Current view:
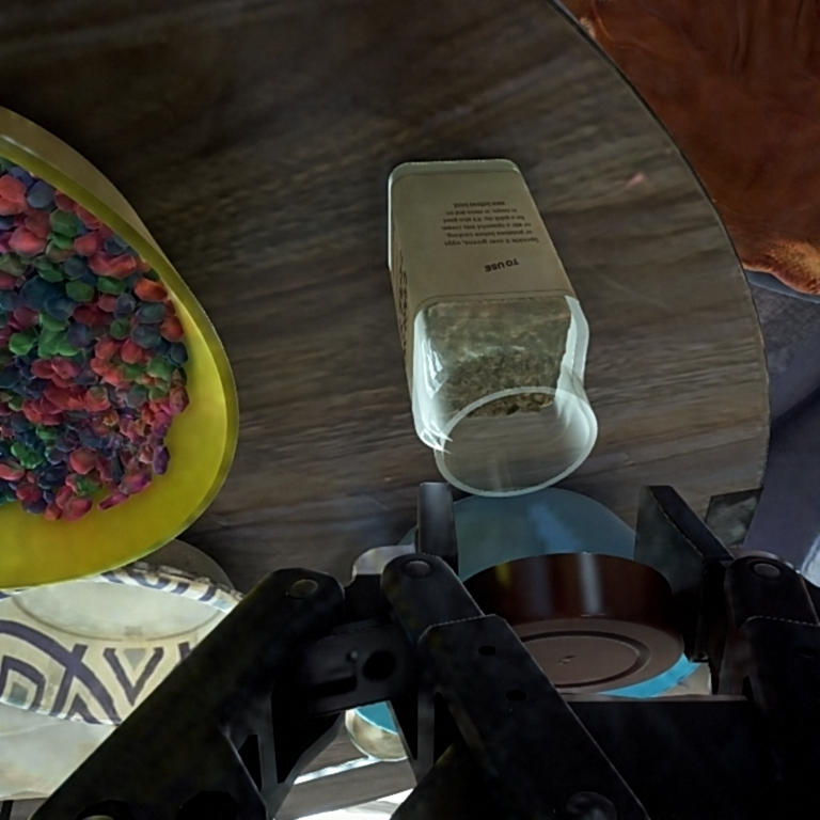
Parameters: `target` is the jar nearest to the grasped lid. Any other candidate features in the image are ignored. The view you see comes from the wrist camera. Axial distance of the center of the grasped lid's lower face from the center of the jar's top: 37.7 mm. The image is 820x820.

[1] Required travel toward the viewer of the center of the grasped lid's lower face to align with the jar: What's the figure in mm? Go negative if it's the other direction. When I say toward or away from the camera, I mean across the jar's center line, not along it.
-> 6
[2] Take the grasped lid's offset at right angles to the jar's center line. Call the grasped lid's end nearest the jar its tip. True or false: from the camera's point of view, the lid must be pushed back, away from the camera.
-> False
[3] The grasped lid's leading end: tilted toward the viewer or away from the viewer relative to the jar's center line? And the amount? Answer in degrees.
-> toward, 4°
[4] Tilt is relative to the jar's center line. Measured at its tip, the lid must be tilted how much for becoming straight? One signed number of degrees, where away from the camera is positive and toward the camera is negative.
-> +4°
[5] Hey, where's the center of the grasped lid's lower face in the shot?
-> [558, 601]
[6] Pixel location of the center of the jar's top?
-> [516, 445]
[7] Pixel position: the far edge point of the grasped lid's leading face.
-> [570, 640]
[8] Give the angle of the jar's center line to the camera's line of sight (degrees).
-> 50°
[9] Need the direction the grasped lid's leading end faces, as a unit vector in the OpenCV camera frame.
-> [0.01, -0.79, 0.62]
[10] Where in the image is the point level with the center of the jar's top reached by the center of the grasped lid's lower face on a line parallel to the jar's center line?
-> [518, 461]
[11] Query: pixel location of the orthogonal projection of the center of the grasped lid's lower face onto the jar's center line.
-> [556, 586]
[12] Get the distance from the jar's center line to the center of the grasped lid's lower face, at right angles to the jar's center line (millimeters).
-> 6 mm
